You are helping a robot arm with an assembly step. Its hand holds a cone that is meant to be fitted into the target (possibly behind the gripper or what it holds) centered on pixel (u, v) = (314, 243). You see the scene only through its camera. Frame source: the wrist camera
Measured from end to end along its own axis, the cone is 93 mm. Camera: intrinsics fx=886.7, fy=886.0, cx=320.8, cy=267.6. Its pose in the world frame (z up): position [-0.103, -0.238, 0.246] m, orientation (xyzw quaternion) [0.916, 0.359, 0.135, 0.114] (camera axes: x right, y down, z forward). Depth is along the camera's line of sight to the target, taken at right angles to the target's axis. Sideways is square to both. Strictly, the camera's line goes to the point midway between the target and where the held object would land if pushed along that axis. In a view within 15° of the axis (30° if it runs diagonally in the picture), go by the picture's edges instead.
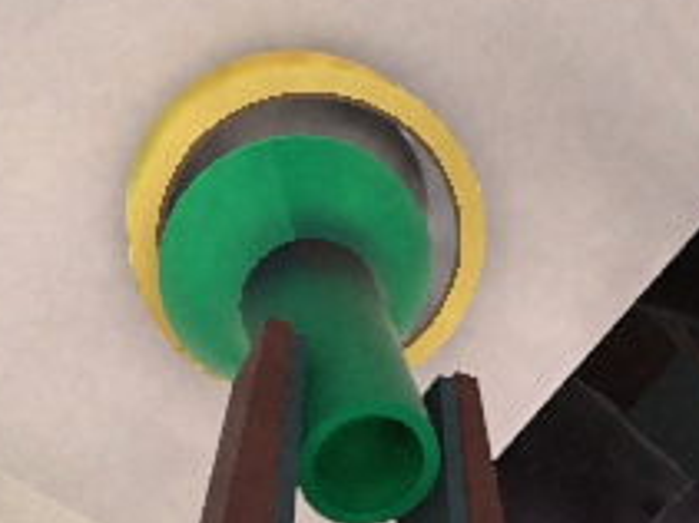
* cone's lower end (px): [296, 269]
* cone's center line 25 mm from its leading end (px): [309, 307]
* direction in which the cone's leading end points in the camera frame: [-0.15, -0.34, 0.93]

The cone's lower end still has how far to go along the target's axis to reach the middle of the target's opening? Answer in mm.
Can't tell exactly at this size: probably 0 to 14 mm. A closer look would settle it.
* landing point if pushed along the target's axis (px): [291, 258]
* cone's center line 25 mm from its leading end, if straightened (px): [311, 303]

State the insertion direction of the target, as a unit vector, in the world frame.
[0.00, 0.00, -1.00]

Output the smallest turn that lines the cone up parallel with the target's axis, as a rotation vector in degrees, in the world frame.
[-2, -1, 0]

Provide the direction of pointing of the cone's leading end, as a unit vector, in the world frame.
[-0.02, 0.04, -1.00]

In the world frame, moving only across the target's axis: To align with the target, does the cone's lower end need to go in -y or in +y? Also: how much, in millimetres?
7.1 mm +y

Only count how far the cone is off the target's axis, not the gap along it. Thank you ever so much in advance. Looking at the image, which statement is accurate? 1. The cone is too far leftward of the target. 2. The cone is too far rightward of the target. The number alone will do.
1

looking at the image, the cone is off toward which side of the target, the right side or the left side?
the left side

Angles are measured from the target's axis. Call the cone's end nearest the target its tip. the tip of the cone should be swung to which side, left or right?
left

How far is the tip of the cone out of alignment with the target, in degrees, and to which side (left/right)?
2 degrees, right

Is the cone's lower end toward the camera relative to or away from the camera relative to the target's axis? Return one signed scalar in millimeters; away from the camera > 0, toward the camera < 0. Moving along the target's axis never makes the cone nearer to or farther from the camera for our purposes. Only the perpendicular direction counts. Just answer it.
0.7

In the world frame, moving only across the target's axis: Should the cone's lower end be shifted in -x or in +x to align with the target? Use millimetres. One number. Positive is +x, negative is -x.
1.9

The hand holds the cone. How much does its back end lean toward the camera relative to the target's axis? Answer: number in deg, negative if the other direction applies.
-2

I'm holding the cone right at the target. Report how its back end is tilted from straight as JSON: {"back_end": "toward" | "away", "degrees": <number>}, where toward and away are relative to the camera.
{"back_end": "away", "degrees": 2}
